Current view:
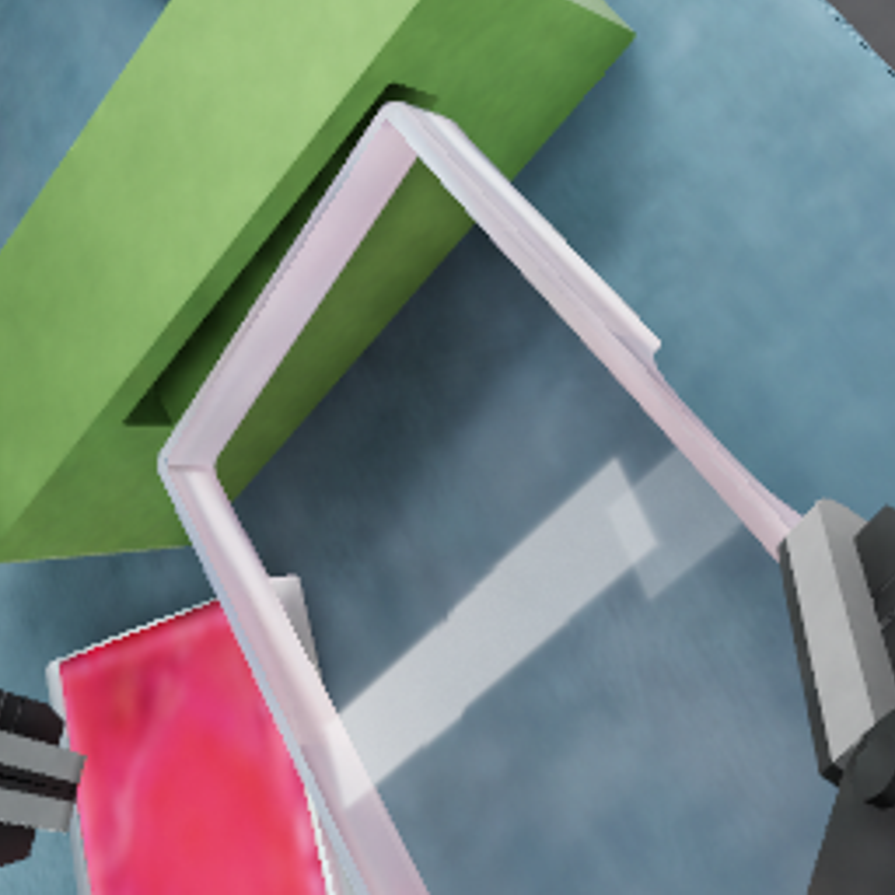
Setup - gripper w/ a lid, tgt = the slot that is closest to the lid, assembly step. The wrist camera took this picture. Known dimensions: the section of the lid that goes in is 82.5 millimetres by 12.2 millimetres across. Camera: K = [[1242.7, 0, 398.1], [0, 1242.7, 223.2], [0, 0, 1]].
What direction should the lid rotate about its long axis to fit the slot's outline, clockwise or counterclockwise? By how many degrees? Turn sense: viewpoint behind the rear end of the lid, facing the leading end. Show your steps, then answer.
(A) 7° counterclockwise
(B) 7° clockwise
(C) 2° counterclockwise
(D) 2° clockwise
Across its leading end, its midline runs from [179, 460] to [410, 103]
Matched to the slot, that would run from [173, 460] to [415, 106]
So it's rolled about 2° counterclockwise
So: D

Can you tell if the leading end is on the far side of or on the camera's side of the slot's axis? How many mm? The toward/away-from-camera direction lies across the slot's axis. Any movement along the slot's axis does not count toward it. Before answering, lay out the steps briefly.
Leading end at [287, 293], slot at [272, 269]
Gap along the axis ≈ 4.9 mm
Pushed straight in, it lands at [275, 273]
Its miss has a component of 4.9 px away from the camera
Scale that way ≈ 3.12 px/mm
Offset = 4.9 / 3.12 = 1.6 mm
So: 1.6 mm to the far side

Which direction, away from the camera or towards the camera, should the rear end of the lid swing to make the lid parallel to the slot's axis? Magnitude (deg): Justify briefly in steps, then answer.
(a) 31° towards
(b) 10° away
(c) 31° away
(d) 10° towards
Leading end at [287, 293]
50 mm back along its center line: [427, 506]
If it were straight, that would be at [437, 529]
The difference has a component of 19.5 px towards the camera
At about 2.31 px/mm, that's 19.5 / 2.31 = 8.4 mm
Its rear end leans asin(8.4 / 50) = 10° that way, so its leading end points away from the camera
So: b

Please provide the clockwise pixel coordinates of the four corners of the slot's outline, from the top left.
[391, 80], [440, 97], [173, 425], [119, 425]

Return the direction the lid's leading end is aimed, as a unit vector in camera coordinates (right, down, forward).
[-0.47, -0.59, 0.66]

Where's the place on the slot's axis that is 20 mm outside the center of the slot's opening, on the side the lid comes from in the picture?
[326, 354]
